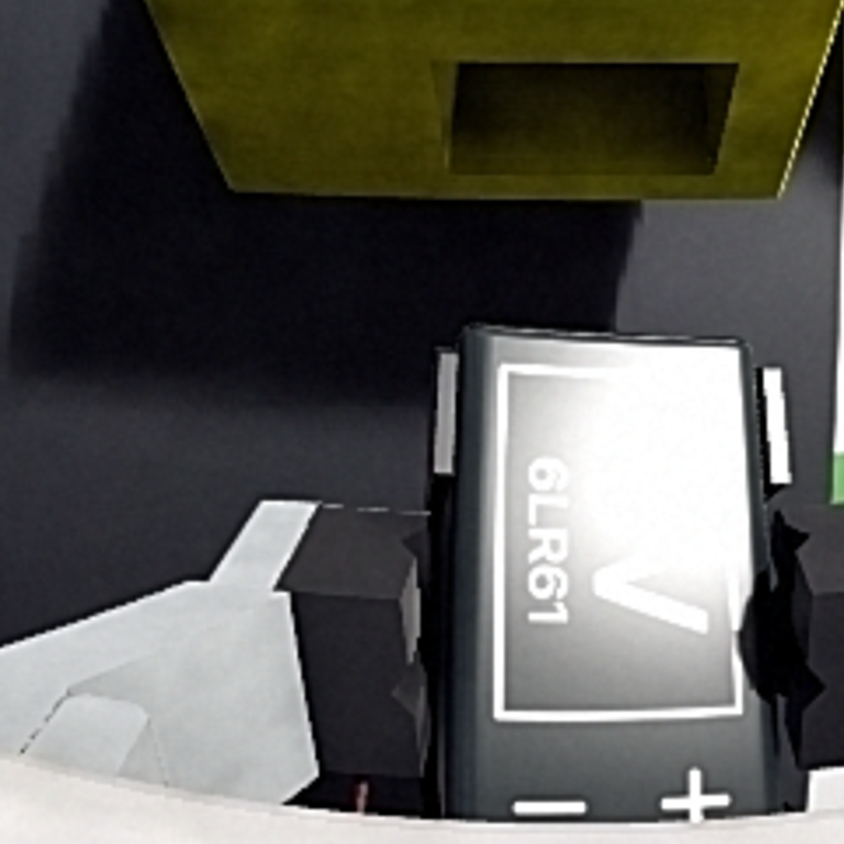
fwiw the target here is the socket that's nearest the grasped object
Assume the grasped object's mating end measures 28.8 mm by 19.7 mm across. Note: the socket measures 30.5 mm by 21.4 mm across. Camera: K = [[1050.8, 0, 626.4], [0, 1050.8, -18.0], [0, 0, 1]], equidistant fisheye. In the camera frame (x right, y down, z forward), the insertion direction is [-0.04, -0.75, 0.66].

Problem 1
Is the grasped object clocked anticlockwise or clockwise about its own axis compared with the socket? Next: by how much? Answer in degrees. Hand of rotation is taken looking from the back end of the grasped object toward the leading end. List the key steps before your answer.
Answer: Across its leading end, its midline runs from (436, 341) to (739, 357)
Matched to the socket, that would run from (437, 348) to (745, 350)
So it's rolled about 9° clockwise
So: clockwise, 9 degrees
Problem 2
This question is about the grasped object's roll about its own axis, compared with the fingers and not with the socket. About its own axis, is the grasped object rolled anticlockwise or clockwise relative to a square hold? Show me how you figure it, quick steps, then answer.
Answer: Across its leading end, its midline runs from (436, 341) to (739, 357)
Square in the fingers, that would run from (437, 350) to (746, 348)
So it's rolled about 11° clockwise
So: clockwise
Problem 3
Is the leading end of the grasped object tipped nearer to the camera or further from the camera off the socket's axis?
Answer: nearer
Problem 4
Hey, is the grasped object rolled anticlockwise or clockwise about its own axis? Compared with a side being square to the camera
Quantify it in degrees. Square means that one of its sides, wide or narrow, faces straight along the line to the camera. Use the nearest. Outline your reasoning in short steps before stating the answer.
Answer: Across its leading end, its midline runs from (436, 341) to (739, 357)
Square to the camera, that would run from (437, 350) to (746, 348)
So it's rolled about 11° clockwise
So: clockwise, 11 degrees
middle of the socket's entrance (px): (582, 123)
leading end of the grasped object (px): (591, 352)
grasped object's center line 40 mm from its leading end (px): (598, 785)
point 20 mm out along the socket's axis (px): (585, 295)
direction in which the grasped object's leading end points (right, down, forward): [-0.02, -0.78, 0.63]
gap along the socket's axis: 26.0 mm
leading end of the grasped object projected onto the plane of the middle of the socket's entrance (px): (587, 123)
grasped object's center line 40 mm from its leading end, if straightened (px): (603, 786)
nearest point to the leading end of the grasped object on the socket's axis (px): (586, 352)
